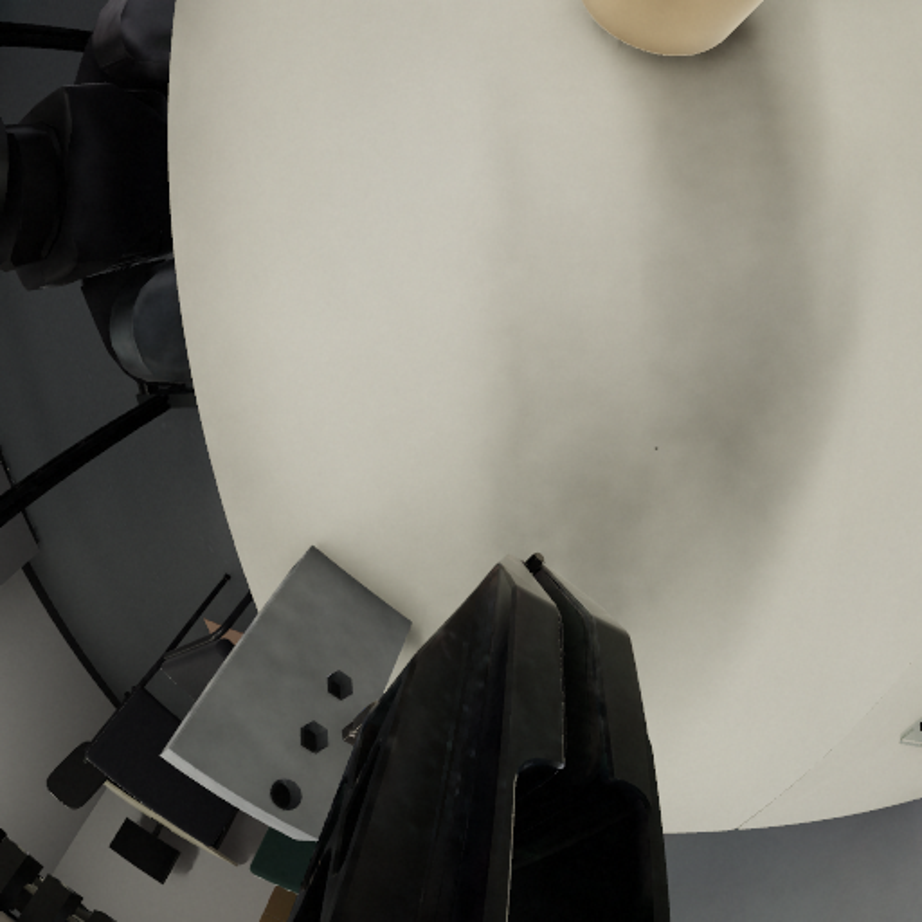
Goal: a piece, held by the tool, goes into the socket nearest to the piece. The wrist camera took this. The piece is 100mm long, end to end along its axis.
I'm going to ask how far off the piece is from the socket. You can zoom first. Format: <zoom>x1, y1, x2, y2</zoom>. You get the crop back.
<zoom>240, 640, 430, 830</zoom>
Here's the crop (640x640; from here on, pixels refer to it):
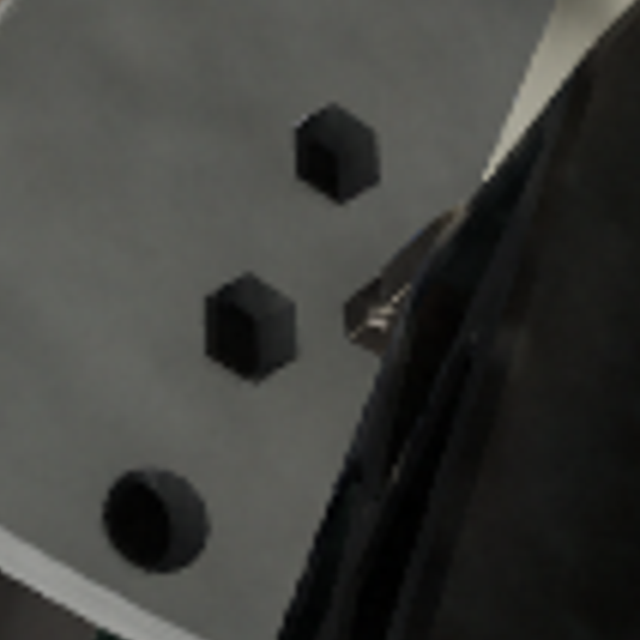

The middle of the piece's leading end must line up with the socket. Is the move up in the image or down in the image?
up

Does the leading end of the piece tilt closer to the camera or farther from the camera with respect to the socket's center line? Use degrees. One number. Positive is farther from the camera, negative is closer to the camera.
4
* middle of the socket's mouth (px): (251, 328)
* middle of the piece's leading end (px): (371, 325)
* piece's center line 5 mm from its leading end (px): (389, 310)
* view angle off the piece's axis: 27 degrees
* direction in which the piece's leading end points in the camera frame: [-0.51, 0.72, 0.47]
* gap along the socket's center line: 30.2 mm
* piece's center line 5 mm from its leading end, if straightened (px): (395, 316)
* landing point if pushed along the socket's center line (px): (248, 368)
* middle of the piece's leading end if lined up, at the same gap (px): (373, 278)
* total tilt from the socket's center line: 10 degrees
